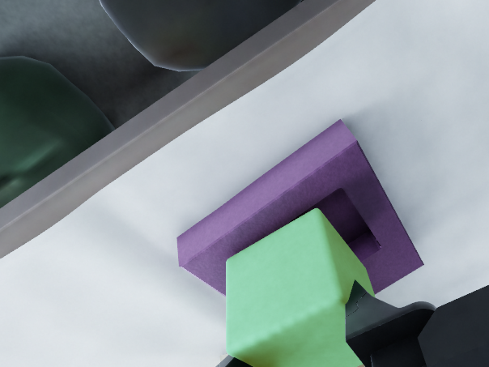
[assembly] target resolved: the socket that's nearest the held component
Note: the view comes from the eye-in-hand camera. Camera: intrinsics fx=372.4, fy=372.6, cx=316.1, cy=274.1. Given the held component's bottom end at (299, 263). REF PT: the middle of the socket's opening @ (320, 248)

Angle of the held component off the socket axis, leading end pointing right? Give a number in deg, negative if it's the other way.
8
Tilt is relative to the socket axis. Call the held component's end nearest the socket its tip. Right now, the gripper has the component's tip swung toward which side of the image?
Right
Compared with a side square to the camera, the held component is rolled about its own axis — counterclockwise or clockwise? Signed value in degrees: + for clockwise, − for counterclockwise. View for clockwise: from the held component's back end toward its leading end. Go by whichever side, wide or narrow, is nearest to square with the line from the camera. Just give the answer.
-26
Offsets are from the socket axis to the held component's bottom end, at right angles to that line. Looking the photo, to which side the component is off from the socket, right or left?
Left
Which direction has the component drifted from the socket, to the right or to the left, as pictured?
It has drifted to the left.
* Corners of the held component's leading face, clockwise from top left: (225, 258), (317, 205), (365, 267), (285, 307)
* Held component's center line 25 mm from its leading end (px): (305, 296)
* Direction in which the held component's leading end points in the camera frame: [-0.16, -0.74, 0.66]
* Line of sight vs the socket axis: 46°
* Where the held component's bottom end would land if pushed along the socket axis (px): (295, 254)
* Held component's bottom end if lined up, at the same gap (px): (324, 257)
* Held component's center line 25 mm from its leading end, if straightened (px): (311, 295)
